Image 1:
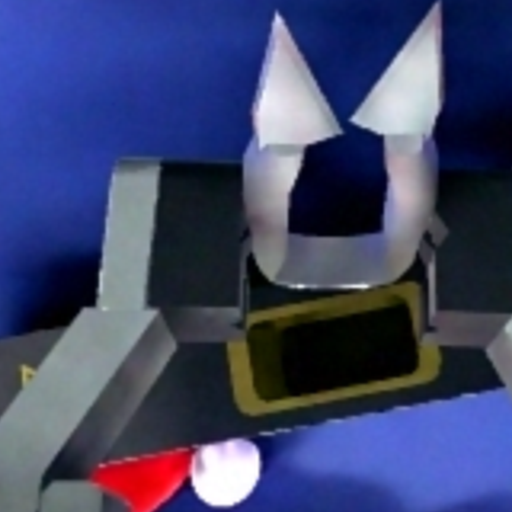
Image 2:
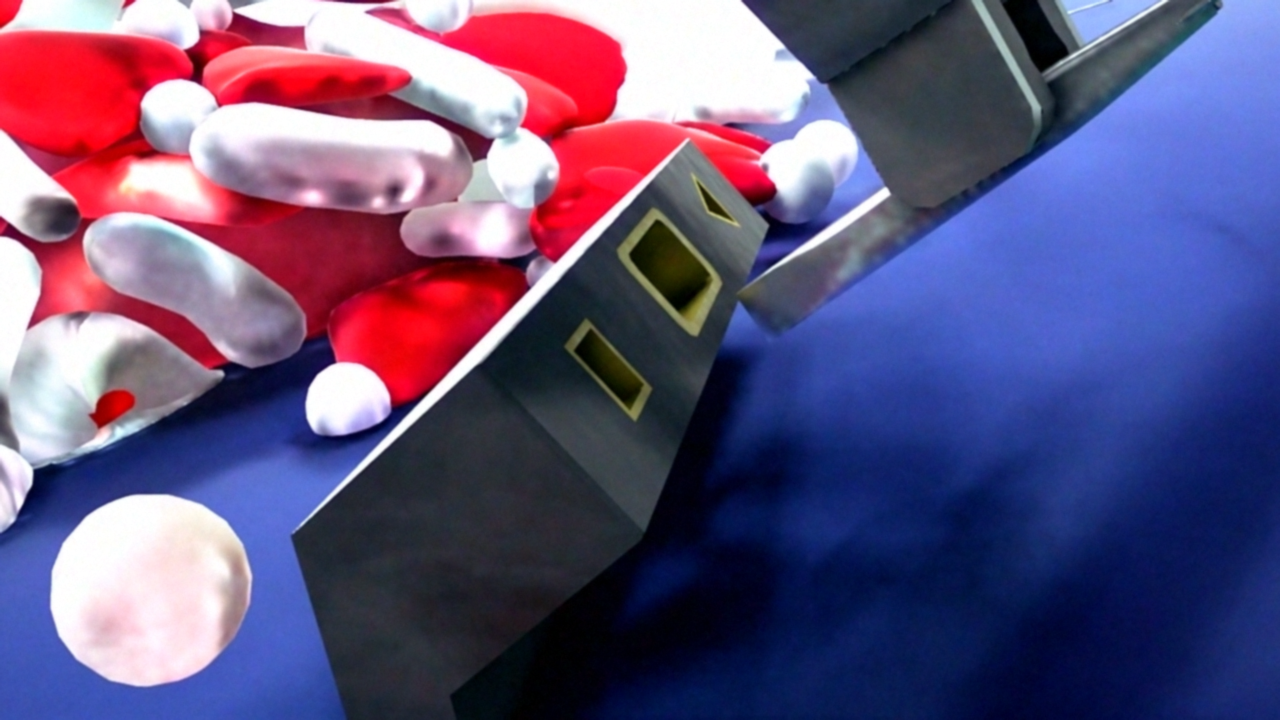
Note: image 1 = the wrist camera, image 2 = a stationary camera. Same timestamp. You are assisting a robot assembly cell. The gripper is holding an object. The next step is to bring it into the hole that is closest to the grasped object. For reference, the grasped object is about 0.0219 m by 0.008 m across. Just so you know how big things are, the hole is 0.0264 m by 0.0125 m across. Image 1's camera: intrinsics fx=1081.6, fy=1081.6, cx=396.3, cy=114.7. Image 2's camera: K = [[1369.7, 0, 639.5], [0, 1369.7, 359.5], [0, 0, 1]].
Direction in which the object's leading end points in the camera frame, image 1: [-0.08, 0.31, 0.95]

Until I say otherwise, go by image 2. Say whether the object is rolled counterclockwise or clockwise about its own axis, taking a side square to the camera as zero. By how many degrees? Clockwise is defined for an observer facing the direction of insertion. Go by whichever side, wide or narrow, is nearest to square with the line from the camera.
1° counterclockwise
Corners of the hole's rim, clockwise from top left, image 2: (658, 216), (714, 277), (690, 326), (626, 256)

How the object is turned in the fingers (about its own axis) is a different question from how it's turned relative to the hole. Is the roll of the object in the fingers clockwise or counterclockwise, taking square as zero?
Counterclockwise
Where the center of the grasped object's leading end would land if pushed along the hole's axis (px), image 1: (337, 266)
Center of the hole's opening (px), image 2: (673, 267)
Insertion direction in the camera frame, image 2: [-0.71, 0.62, 0.33]
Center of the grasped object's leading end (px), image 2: (757, 314)
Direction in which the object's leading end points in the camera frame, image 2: [-0.70, 0.51, 0.50]
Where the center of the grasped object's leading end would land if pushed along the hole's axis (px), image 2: (729, 337)
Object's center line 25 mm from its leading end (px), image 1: (335, 230)

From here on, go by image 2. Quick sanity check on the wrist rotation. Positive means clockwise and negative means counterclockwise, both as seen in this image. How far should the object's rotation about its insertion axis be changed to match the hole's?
-9°

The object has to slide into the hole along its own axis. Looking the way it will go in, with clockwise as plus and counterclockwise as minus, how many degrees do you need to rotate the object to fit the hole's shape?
-9°
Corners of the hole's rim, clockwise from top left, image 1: (244, 324), (407, 292), (422, 372), (256, 404)

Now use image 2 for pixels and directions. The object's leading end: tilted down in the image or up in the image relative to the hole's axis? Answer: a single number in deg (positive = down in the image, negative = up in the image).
-4

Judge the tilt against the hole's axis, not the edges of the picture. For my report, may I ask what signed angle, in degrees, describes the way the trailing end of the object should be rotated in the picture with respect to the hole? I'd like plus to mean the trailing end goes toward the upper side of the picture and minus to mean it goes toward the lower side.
+4°
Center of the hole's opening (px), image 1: (331, 348)
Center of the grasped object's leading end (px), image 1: (332, 263)
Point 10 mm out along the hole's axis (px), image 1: (320, 347)
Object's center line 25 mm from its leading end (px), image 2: (900, 212)

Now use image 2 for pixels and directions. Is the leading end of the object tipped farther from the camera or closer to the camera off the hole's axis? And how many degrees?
11° farther

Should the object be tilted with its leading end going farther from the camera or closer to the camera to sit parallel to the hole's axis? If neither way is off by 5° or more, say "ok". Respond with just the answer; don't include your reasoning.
Closer
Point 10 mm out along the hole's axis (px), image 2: (725, 221)

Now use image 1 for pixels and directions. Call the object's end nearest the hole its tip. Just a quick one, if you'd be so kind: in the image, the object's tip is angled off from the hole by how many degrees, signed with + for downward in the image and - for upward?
+5°

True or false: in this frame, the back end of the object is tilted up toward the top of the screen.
True
